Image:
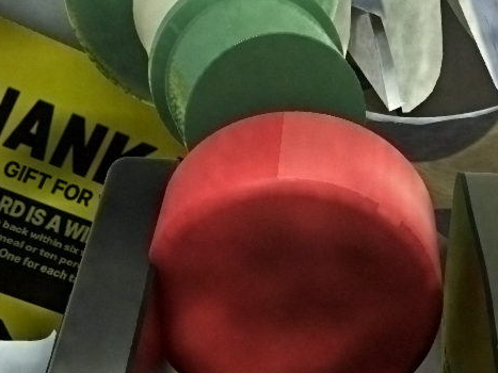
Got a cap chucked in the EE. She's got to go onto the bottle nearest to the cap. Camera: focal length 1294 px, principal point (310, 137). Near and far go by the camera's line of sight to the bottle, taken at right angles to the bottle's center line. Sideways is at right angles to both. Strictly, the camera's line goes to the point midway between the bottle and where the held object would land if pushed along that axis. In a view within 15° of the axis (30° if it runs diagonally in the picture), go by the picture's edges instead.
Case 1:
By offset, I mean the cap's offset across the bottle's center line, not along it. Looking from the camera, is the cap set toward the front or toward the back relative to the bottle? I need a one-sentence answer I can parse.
It is set toward the back.

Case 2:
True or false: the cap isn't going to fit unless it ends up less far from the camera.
True

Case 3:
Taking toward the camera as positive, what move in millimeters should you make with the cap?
1.0 mm

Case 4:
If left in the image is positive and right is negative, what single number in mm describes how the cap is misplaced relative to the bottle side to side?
+3.6 mm

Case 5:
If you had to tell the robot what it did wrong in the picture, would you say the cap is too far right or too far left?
I'd say it's too far left.

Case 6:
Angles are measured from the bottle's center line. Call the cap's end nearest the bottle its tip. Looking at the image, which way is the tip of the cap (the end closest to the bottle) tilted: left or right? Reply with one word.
right
